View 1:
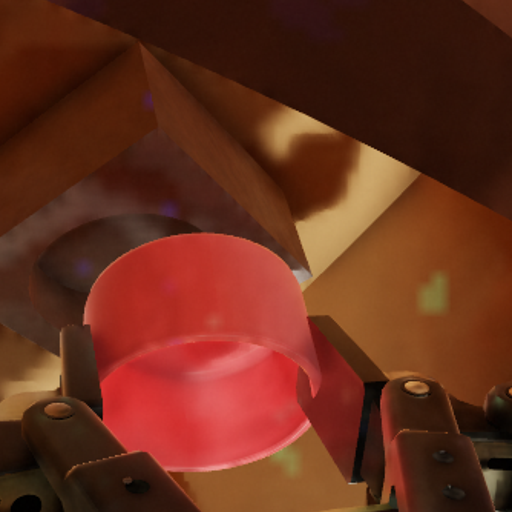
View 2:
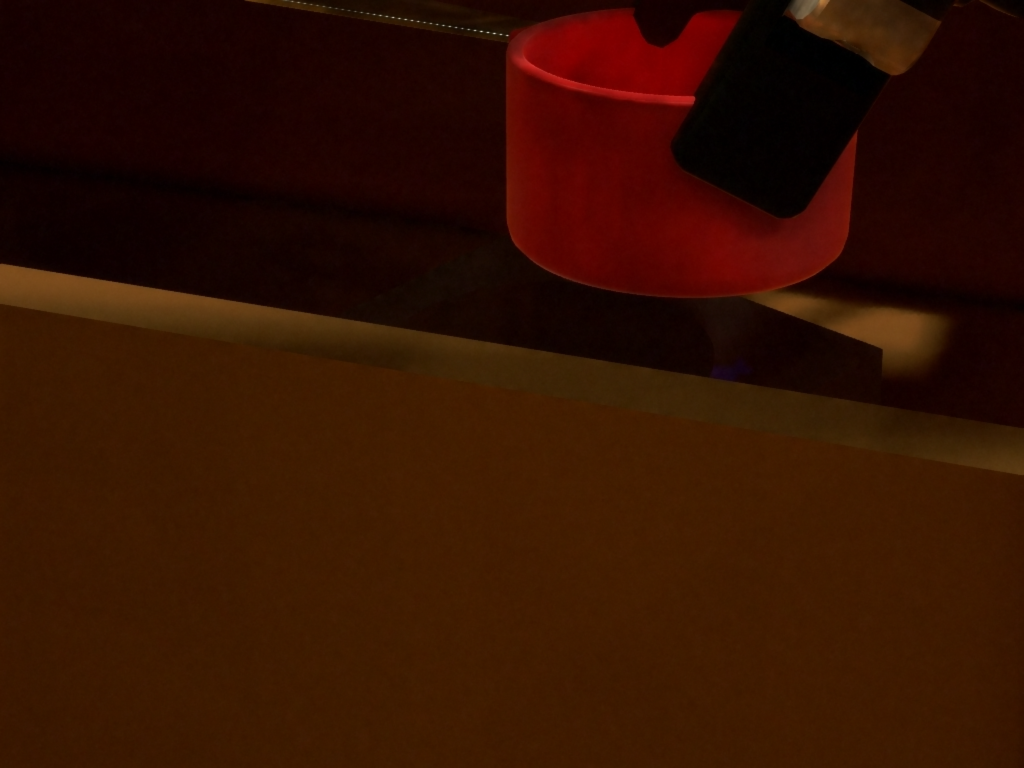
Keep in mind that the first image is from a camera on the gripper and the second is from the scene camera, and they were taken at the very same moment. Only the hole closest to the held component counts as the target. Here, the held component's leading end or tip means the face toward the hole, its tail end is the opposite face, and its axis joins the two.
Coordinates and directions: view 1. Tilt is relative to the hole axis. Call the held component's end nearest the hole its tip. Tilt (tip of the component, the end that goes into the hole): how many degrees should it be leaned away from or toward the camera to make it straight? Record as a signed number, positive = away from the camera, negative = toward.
-4°
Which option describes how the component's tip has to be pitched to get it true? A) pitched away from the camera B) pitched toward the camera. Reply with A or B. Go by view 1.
B
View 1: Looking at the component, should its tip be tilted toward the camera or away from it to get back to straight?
toward
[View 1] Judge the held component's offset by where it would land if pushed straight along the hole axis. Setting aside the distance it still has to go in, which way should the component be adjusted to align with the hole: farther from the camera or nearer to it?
Farther
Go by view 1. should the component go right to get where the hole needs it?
no
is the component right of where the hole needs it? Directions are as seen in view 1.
yes
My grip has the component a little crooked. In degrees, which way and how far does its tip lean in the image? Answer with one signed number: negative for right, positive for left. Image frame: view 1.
-5°
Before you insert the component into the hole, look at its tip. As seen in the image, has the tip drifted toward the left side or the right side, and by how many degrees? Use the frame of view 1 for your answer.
The right side, 5 degrees
